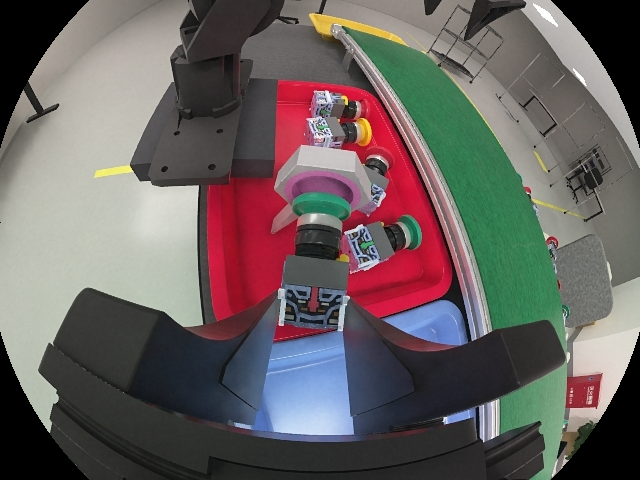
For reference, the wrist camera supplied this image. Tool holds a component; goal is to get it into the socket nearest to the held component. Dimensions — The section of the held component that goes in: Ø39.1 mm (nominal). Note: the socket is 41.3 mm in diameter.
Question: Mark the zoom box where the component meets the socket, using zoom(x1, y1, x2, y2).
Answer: zoom(200, 160, 440, 400)
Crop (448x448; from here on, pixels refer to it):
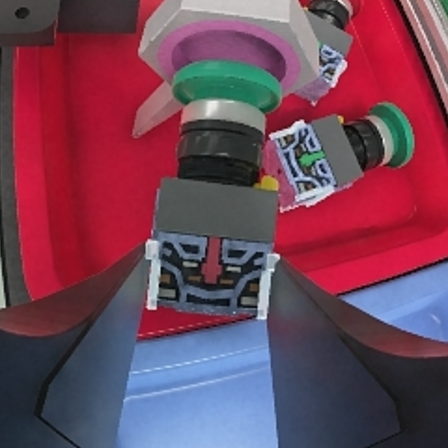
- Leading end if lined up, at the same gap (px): (227, 73)
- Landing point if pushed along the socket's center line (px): (229, 71)
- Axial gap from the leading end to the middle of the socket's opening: 3.1 mm
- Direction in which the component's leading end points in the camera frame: [0.10, -0.96, 0.25]
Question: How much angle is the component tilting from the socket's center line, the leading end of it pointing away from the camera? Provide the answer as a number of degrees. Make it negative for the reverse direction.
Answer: -8.1
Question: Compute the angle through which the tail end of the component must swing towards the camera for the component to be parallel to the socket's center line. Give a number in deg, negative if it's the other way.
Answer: 8.1
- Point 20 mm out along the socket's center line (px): (222, 115)
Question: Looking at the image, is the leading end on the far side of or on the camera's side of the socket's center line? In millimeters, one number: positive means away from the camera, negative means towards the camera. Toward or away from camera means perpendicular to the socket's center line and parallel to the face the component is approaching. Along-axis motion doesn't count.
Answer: 3.3
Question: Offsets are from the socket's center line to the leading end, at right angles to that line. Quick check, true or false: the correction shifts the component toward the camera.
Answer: True
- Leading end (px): (228, 78)
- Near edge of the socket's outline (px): (232, 30)
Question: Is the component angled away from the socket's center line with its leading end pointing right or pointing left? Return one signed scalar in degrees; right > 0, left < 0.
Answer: -0.7
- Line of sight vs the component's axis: 65.8°
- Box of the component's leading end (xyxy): [179, 55, 277, 97]
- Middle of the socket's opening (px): (228, 66)
